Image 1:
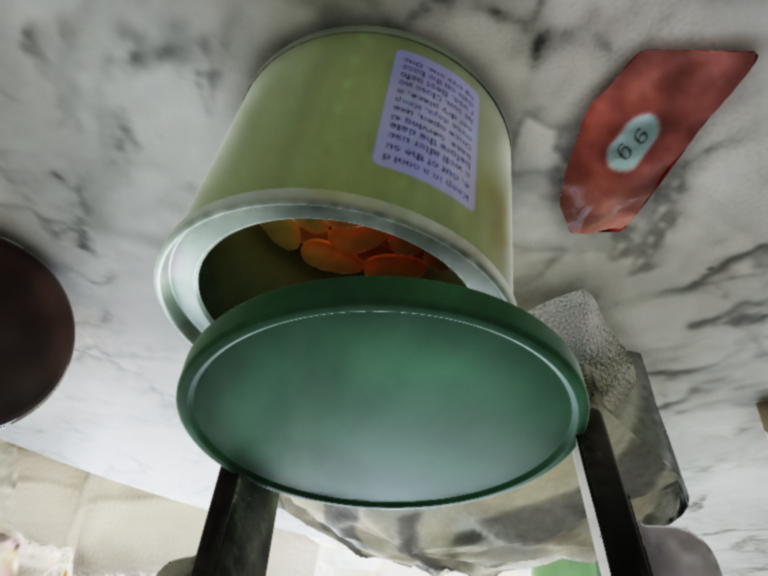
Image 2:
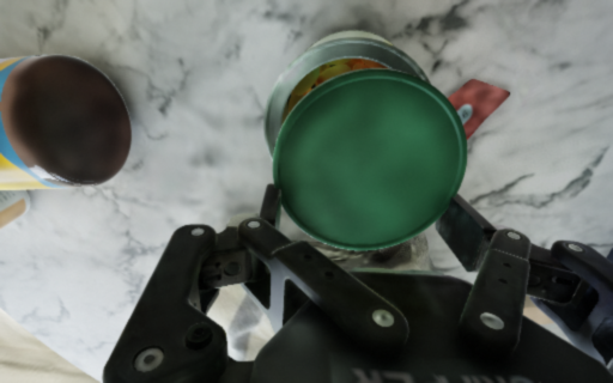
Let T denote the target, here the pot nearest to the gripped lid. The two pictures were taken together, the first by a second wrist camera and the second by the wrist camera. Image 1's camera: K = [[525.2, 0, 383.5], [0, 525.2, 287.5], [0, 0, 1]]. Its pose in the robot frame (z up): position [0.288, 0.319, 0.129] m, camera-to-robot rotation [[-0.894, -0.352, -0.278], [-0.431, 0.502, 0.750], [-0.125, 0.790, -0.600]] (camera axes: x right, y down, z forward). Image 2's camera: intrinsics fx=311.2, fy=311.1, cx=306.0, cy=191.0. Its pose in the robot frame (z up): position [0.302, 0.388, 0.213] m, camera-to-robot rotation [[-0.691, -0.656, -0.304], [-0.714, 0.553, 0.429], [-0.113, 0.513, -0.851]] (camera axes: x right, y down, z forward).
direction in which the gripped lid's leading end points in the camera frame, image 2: [-0.02, -0.46, 0.89]
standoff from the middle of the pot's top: 15 mm
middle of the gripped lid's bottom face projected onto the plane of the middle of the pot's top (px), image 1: (390, 353)
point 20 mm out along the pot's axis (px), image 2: (346, 149)
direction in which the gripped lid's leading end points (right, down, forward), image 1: [0.02, -0.72, 0.69]
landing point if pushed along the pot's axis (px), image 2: (365, 155)
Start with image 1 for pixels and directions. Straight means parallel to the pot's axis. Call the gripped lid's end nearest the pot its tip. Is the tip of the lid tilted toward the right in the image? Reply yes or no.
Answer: no
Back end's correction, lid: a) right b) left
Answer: b
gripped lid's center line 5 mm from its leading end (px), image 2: (369, 172)
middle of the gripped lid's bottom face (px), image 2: (367, 168)
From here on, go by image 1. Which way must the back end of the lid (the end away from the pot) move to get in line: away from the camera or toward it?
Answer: Away from the camera
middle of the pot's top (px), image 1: (334, 332)
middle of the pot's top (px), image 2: (346, 133)
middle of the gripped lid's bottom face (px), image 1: (382, 410)
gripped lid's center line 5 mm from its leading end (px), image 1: (382, 429)
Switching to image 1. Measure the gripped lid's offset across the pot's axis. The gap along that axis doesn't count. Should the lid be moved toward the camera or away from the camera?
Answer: toward the camera
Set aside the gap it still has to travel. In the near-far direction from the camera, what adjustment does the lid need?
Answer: Move it nearer the camera.
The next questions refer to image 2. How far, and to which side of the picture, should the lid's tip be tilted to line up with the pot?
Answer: 8° to the right
